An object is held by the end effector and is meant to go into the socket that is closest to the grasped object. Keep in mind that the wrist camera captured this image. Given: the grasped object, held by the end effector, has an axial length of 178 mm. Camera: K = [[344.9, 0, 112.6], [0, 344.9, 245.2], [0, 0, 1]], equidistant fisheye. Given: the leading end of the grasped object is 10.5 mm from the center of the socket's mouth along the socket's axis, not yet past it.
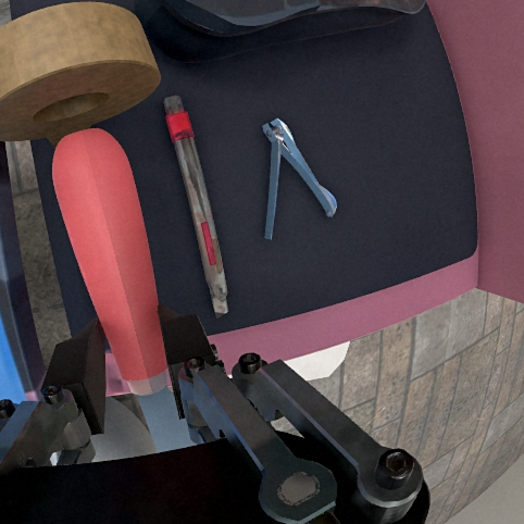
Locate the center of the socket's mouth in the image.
(71, 107)

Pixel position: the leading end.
(80, 134)

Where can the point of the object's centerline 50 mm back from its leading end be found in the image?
(115, 253)

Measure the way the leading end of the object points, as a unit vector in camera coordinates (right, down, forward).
[-0.28, -0.96, -0.06]

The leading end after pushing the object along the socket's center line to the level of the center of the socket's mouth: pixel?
(73, 110)

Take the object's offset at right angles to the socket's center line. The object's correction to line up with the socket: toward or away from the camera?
Toward

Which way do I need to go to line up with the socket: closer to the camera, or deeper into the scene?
Closer to the camera.

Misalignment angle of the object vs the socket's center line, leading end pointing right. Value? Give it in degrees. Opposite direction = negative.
1

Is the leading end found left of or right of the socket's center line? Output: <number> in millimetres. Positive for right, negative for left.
0.3

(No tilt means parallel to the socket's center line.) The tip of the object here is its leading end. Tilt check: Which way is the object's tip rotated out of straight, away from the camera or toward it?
The tip is rotated 2° away from the camera.
